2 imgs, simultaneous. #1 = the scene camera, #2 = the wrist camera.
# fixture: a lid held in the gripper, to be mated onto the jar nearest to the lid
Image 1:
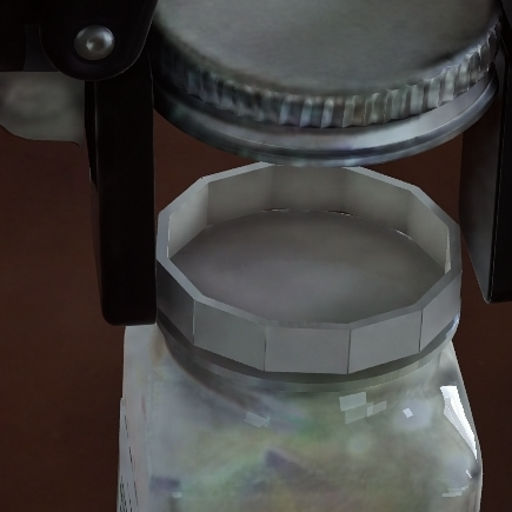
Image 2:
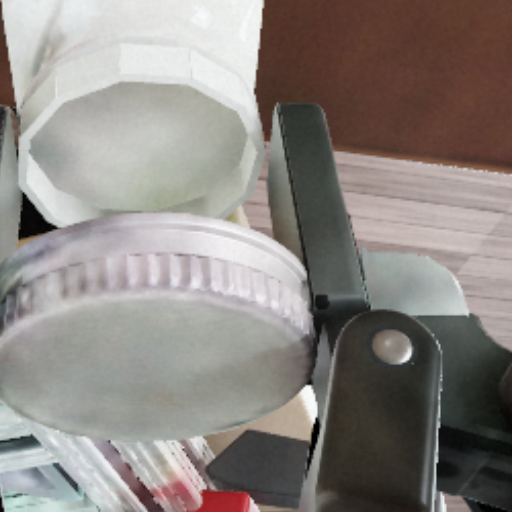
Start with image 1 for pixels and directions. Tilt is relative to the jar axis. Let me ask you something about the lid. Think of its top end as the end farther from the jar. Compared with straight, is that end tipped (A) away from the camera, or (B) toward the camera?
B
